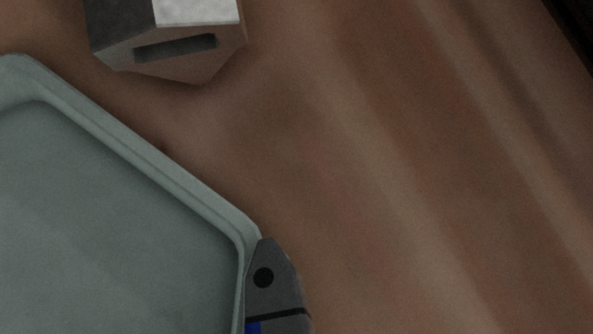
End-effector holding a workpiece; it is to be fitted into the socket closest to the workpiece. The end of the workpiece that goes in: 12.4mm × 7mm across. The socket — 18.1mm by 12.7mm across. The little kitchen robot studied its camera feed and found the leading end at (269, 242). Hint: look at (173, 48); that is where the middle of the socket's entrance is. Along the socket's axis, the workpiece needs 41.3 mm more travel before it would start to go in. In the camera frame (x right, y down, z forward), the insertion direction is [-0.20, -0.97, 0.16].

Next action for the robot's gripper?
Tilt the workpiece's tail end 4.8 degrees right and 18.1 degrees away from the camera, pivoting on its leading end. Turn it 7.4 degrees clockwise, as seen from its tail end. Move the workpiece 0.011 m left. Then slide it straight in.

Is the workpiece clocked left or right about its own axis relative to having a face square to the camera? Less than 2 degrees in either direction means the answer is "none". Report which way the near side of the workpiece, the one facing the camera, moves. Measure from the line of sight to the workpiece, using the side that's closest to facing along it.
Left

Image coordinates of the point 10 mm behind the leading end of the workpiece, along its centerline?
(274, 291)

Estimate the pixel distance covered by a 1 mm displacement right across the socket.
5.0

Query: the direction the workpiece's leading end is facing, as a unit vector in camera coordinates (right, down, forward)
[-0.13, -0.88, 0.46]

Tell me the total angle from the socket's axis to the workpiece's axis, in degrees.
18.7 degrees
